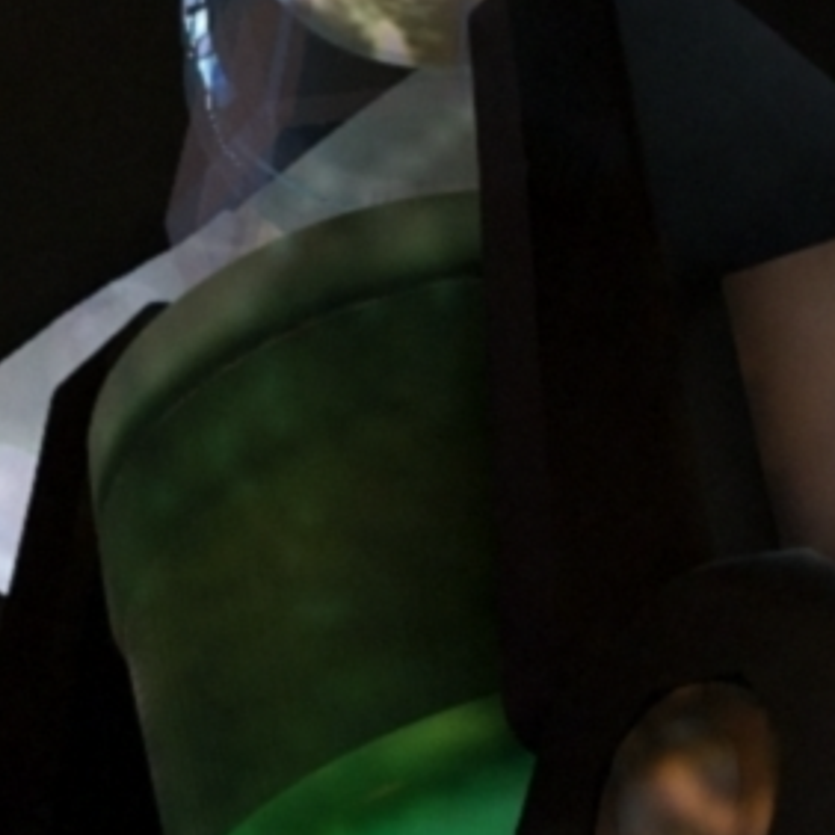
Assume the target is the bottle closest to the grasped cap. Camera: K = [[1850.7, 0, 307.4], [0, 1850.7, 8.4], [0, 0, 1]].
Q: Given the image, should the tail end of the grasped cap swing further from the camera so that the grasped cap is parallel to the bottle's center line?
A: no

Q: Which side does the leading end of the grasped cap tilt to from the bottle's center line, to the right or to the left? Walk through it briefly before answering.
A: Leading end at (394, 391)
10 mm back along its center line: (463, 611)
If it were straight, that would be at (379, 585)
The difference has a component of 86.7 px to the right
At about 27.02 px/mm, that's 86.7 / 27.02 = 3.2 mm
Its tail end leans asin(3.2 / 10) = 19° that way, so its leading end points to the left
Answer: left

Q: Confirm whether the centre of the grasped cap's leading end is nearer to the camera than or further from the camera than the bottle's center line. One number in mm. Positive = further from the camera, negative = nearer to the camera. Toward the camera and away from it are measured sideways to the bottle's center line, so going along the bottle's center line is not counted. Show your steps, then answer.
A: Leading end at (394, 391), bottle at (402, 271)
Gap along the axis ≈ 5.2 mm
Pushed straight on, it lands at (401, 306)
Its miss has a component of 34.4 px further from the camera
Scale that way ≈ 17.44 px/mm
Offset = 34.4 / 17.44 = 2.0 mm
Answer: 2.0

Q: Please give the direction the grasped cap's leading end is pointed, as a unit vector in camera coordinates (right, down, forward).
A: [-0.23, -0.68, 0.69]

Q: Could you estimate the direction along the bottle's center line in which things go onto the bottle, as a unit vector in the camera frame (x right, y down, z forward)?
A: [0.10, -0.54, 0.83]

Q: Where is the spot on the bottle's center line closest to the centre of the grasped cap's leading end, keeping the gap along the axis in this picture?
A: (395, 355)
